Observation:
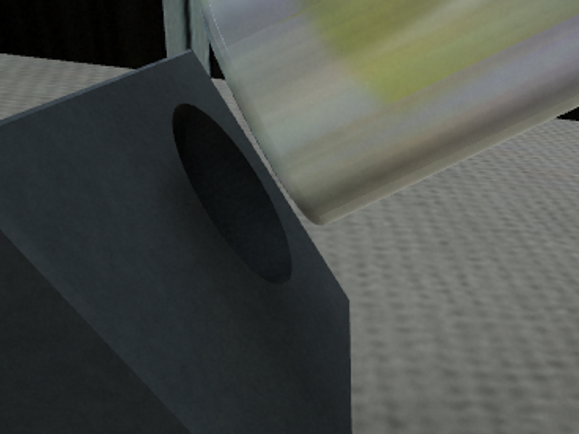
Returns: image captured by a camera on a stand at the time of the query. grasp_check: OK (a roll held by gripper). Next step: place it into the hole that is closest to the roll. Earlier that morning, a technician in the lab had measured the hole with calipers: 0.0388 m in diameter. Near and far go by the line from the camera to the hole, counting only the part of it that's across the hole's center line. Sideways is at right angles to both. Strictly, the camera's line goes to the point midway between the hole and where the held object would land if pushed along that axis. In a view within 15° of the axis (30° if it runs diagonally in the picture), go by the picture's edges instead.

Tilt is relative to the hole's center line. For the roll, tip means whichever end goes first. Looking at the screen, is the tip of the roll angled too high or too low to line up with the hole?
Too high

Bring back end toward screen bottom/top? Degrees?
Toward screen top, 2°

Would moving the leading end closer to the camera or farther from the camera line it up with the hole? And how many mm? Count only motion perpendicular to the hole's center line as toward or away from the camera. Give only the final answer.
farther, 18 mm

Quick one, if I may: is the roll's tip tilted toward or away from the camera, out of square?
Toward

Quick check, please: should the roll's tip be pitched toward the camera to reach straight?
No
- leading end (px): [261, 120]
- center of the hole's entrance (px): [239, 196]
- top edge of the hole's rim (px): [183, 103]
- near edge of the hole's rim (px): [209, 217]
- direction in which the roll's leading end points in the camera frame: [-0.91, 0.42, 0.03]
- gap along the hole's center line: 15 mm
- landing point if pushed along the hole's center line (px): [180, 164]
